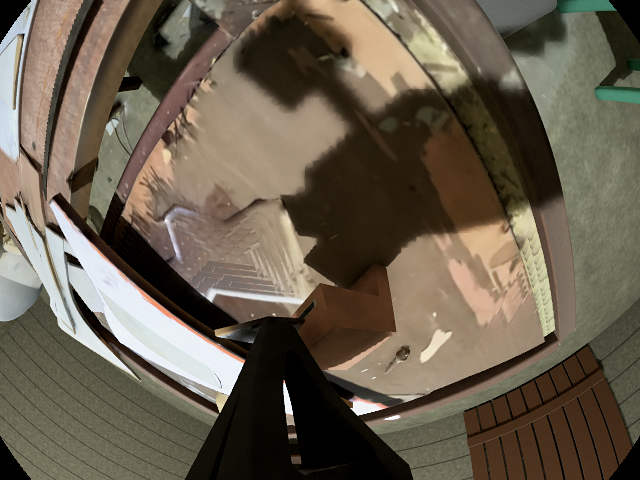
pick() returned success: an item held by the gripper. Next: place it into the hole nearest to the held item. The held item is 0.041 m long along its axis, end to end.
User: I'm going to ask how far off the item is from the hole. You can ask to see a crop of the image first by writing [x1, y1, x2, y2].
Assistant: [160, 220, 340, 400]
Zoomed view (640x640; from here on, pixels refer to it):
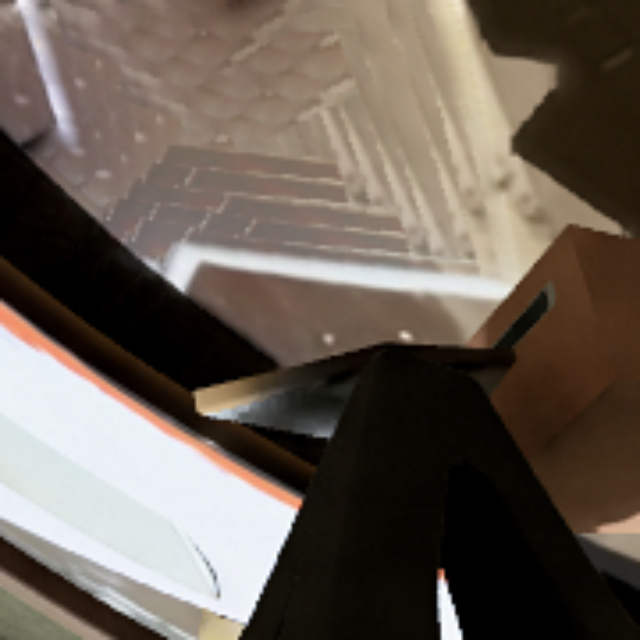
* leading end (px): (495,389)
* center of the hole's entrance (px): (499,350)
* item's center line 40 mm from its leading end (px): (205,405)
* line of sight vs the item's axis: 55°
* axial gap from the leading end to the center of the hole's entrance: 2.2 mm
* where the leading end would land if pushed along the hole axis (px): (509,391)
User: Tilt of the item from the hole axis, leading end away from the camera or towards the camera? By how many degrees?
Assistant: away, 5°
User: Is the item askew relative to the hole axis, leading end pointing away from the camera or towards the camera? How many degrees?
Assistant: away, 5°
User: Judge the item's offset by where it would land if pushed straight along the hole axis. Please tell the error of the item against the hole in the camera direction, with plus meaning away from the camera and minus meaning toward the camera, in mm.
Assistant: -4.1 mm
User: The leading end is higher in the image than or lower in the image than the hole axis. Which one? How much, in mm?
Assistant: lower, 5.4 mm
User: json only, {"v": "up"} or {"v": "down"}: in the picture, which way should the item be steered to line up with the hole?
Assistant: {"v": "up"}
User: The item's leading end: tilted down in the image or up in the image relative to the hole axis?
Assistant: up
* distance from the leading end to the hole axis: 6.8 mm
